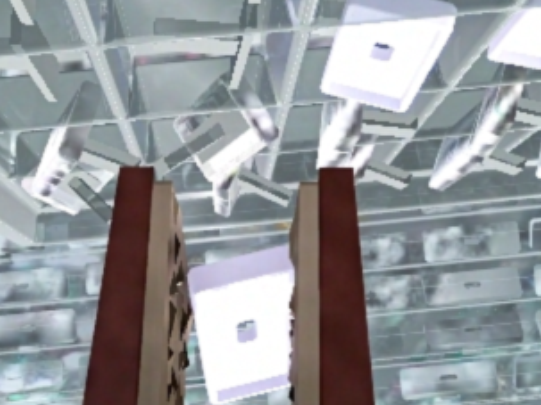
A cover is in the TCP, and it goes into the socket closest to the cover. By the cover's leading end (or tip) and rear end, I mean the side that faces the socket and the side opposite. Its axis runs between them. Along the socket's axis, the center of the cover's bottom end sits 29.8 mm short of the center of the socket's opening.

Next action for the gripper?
Swing the cover's rear end 9° left and 22° farther from the camera, pivoting on its leading end. Move the cover 2.3 mm left and 2.3 mm closer to the camera. Then slide it straight in.

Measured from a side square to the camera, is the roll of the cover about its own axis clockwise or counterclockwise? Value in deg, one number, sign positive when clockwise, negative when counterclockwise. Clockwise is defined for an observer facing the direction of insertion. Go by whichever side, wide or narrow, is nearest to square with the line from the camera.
+4

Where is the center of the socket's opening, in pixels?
[201, 80]

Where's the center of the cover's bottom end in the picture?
[243, 320]

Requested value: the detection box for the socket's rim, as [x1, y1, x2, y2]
[101, 31, 296, 118]

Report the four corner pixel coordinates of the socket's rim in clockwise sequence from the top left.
[101, 49], [296, 31], [280, 104], [127, 118]

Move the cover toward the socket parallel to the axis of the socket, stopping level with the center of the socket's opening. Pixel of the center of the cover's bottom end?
[220, 82]
